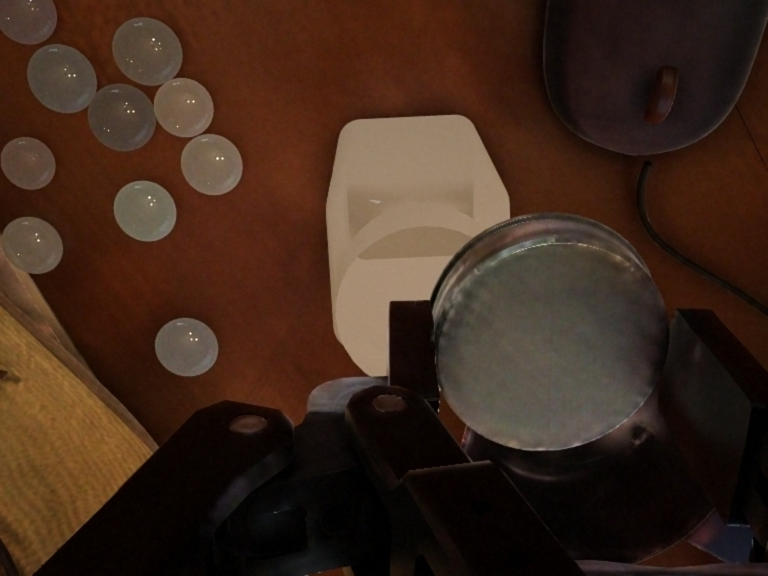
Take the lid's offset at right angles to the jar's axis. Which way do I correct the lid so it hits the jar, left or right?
left

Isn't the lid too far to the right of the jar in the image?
Yes
